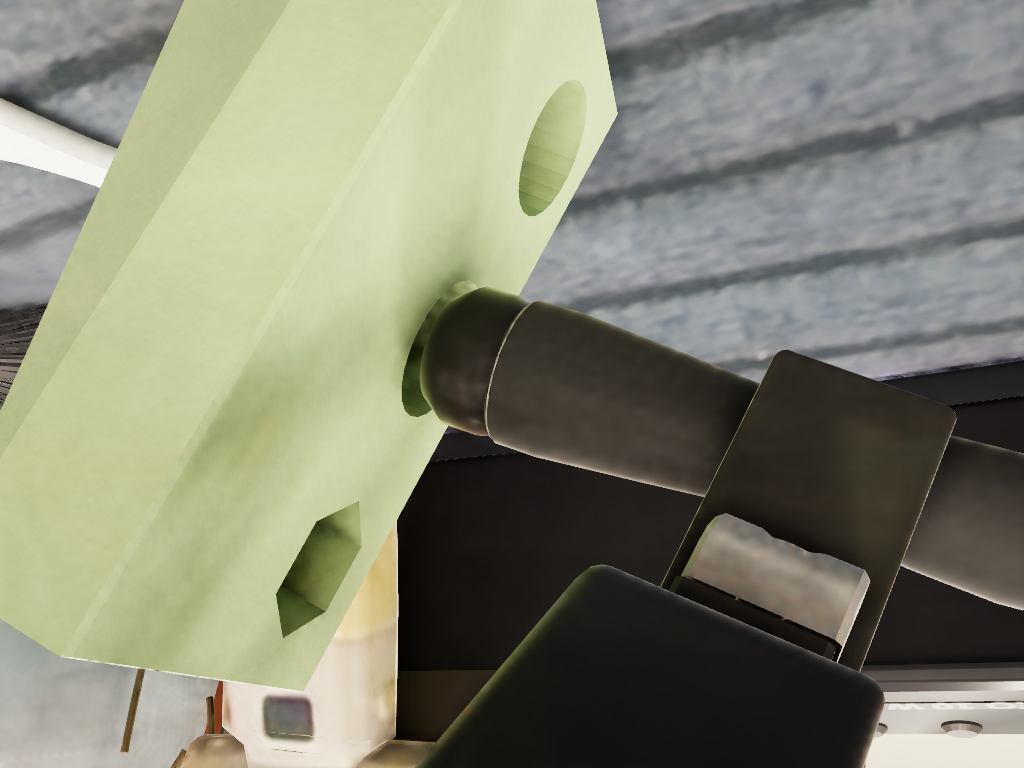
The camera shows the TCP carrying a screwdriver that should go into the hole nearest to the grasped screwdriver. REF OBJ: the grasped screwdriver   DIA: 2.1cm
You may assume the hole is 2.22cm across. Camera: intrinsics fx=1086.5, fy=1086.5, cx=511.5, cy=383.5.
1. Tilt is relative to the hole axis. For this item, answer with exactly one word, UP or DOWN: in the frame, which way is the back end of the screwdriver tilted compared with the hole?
UP
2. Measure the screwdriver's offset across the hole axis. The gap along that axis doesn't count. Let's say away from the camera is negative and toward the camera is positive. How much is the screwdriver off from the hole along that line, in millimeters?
+6.4 mm
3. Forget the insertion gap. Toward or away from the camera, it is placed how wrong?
Too much toward the camera
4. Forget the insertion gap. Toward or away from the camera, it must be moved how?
Away from the camera
